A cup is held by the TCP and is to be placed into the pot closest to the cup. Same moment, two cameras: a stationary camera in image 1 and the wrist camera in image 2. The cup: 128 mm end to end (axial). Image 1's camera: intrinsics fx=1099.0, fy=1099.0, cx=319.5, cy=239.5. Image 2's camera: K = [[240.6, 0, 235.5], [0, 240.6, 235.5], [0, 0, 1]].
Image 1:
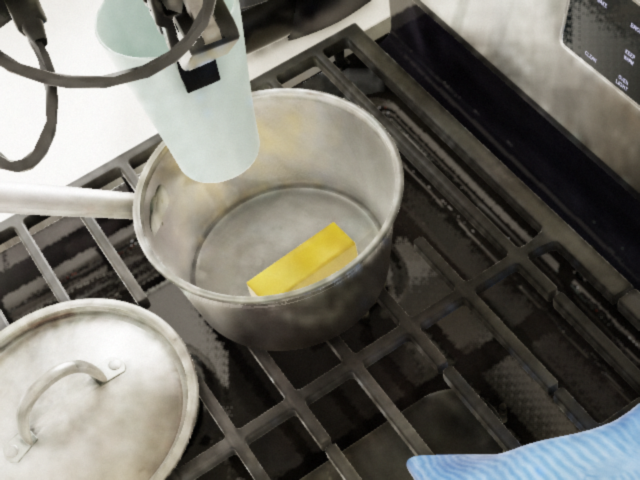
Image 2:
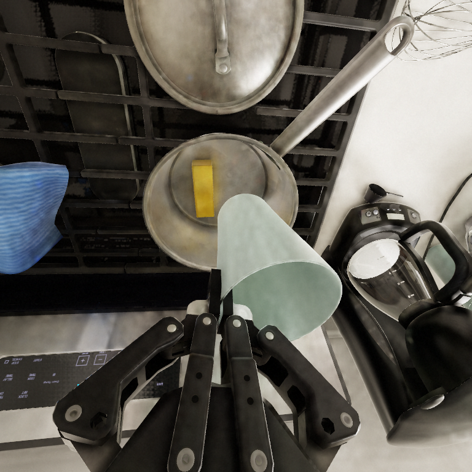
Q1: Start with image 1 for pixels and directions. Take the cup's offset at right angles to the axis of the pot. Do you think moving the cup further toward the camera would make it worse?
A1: No

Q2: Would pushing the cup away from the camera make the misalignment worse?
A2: Yes

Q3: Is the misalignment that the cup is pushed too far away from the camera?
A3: Yes

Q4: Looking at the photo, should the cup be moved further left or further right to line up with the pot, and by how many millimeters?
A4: Further right, 23.6 mm

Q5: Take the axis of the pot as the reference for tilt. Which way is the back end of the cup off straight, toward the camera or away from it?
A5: Away from the camera, by 3.5°.

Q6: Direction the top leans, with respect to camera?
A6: Away from the camera.

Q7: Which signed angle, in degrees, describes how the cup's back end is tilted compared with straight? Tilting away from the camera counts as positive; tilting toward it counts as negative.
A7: +3.5°

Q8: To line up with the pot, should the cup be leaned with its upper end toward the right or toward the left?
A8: Its upper end should be leaned toward the right.

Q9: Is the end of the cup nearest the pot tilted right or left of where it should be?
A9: right
